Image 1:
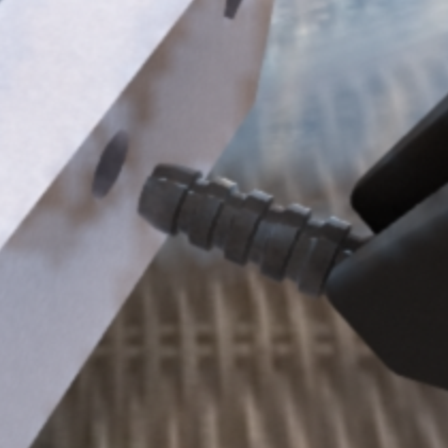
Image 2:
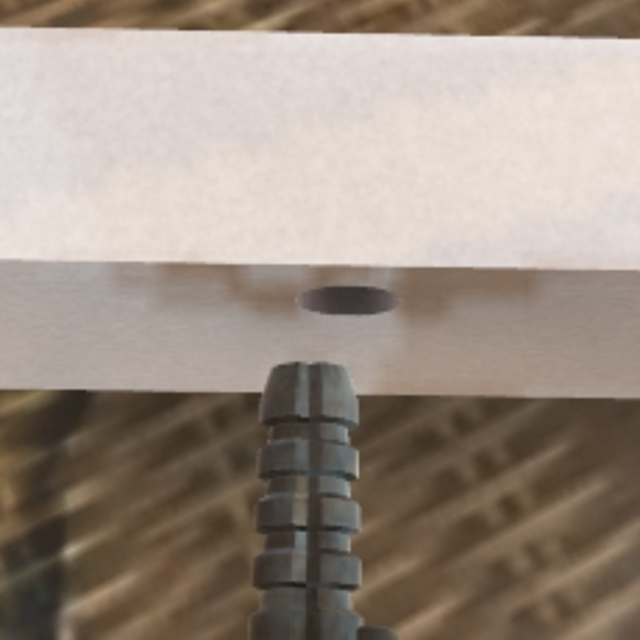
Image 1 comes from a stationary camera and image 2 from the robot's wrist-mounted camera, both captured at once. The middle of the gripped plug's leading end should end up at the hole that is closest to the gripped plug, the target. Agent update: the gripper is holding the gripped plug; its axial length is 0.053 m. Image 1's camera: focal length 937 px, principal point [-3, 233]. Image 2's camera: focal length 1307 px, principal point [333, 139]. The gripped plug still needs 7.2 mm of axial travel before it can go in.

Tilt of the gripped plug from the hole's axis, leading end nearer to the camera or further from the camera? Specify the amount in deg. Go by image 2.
further, 1°
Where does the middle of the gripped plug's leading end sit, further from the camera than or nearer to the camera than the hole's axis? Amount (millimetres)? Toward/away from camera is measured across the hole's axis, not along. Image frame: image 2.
nearer, 2.9 mm
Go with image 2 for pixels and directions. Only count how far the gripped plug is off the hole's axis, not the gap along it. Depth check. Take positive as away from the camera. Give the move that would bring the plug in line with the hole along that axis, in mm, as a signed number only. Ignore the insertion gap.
+2.9
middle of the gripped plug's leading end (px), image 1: [148, 189]
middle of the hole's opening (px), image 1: [110, 164]
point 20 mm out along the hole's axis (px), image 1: [253, 222]
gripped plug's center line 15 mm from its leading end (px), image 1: [262, 234]
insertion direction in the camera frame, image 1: [-0.84, -0.39, 0.38]
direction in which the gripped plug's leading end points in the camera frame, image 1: [-0.84, -0.38, 0.39]
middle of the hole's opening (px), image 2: [348, 301]
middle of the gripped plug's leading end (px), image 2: [309, 368]
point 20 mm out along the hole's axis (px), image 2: [347, 517]
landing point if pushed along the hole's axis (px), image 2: [311, 292]
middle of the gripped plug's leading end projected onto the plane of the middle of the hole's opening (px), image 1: [97, 168]
